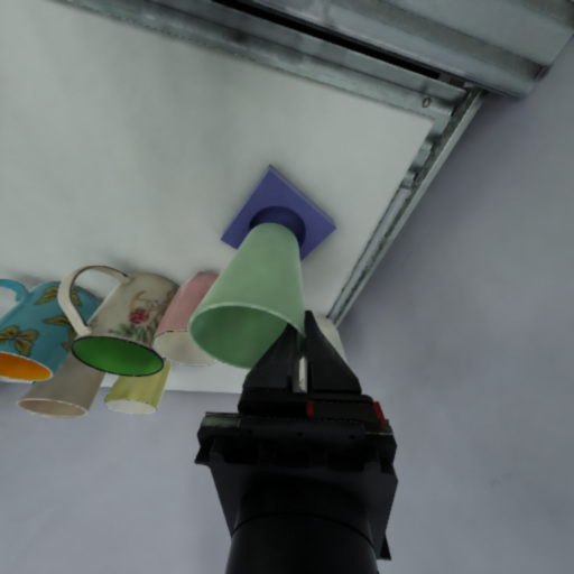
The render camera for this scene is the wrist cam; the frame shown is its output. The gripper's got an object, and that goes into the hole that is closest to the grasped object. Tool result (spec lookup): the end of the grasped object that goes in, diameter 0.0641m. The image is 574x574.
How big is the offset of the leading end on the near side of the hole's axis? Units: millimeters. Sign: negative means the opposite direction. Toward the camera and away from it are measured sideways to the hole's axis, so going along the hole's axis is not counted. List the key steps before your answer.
Leading end at [272, 246], hole at [277, 234]
Gap along the axis ≈ 12.1 mm
Pushed straight in, it lands at [272, 240]
Its miss has a component of 6.3 px to the far side
Scale that way ≈ 0.74 px/mm
Offset = 6.3 / 0.74 = 8.5 mm
Answer: -8.5
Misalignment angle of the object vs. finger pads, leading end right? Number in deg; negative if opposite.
2
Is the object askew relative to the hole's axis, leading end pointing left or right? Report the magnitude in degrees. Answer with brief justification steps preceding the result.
Leading end at [272, 246]
50 mm back along its center line: [265, 273]
If it were straight, that would be at [271, 273]
The difference has a component of 6.4 px left
At about 1.0 px/mm, that's 6.4 / 1.0 = 6.4 mm
Its tail end leans asin(6.4 / 50) = 7° that way, so its leading end points right
Answer: 7° right
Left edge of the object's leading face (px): [247, 243]
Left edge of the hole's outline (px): [248, 233]
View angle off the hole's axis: 30°
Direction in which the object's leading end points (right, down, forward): [0.10, -0.69, 0.72]
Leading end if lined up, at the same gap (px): [277, 239]
